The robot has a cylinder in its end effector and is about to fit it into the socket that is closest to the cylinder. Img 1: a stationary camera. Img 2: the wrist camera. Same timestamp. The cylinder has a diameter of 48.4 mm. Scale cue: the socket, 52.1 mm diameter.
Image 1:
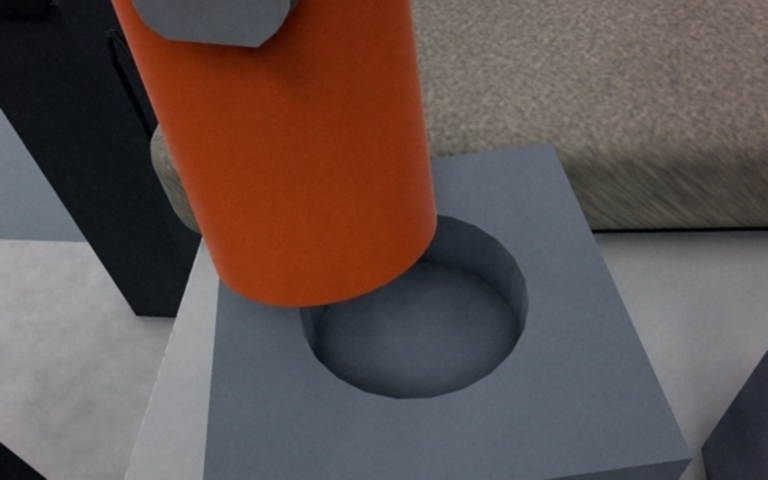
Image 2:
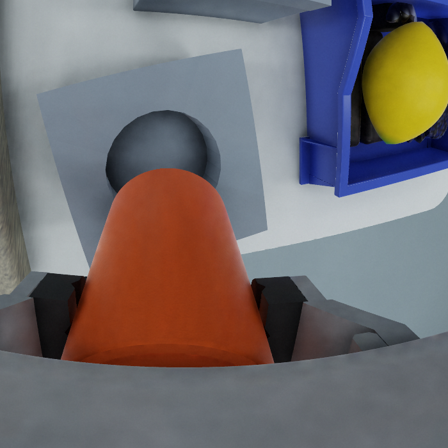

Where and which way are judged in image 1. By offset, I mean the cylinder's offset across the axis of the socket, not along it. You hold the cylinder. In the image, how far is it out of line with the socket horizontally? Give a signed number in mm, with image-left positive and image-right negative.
+16.9 mm
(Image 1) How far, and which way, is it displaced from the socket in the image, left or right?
16.9 mm left
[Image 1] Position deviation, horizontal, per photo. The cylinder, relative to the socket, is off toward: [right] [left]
Left
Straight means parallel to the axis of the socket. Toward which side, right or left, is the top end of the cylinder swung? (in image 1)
left
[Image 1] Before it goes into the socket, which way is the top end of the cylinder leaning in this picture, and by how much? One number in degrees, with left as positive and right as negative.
2.0°
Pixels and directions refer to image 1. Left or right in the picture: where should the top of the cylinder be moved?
Right
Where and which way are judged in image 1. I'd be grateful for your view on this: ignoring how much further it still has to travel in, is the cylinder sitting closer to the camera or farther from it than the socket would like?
farther
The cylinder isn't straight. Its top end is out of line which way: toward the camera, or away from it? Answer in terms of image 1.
away
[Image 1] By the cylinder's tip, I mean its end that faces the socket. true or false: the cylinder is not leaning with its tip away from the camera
true
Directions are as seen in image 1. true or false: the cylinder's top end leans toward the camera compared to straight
false
